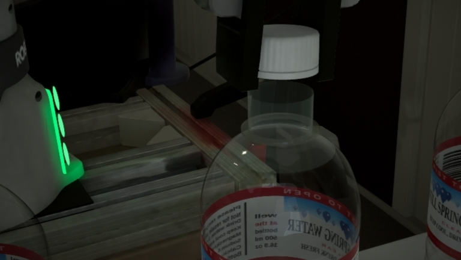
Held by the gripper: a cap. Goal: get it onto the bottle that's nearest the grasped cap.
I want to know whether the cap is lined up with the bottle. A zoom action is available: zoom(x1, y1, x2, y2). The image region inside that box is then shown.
zoom(190, 0, 360, 170)
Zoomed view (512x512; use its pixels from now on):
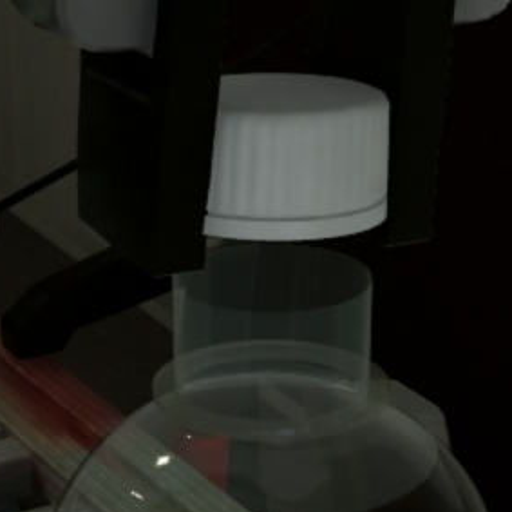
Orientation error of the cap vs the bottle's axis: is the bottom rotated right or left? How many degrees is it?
1° left
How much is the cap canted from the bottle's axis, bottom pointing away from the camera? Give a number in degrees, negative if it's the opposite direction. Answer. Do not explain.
-5
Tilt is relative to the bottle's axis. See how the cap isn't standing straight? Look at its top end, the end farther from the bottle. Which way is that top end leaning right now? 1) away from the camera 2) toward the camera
1
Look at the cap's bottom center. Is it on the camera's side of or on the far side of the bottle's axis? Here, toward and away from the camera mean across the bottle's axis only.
Far side
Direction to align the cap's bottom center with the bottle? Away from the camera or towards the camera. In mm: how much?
4.6 mm towards
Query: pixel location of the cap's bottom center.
[271, 211]
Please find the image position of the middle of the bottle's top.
[270, 381]
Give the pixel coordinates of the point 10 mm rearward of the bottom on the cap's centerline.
[273, 131]
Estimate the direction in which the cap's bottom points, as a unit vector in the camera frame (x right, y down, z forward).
[0.00, 0.95, 0.32]
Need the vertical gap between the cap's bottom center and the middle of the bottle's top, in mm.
20.5
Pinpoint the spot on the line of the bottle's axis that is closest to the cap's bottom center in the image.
[271, 223]
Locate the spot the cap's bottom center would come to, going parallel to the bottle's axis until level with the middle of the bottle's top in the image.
[270, 367]
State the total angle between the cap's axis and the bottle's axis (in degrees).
5
